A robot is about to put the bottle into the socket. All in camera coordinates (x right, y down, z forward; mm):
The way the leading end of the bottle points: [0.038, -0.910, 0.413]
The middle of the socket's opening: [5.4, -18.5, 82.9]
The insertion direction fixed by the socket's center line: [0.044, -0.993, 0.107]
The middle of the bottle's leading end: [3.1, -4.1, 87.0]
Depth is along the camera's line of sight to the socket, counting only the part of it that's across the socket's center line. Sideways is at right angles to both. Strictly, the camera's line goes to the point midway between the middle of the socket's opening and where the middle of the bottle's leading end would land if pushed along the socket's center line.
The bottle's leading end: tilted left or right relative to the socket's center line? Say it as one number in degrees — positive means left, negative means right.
1
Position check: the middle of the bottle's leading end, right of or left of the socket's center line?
Left
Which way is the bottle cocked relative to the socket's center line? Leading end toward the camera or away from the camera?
Away
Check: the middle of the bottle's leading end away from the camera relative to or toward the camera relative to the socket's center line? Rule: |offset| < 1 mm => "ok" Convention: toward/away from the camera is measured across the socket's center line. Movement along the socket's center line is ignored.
Away
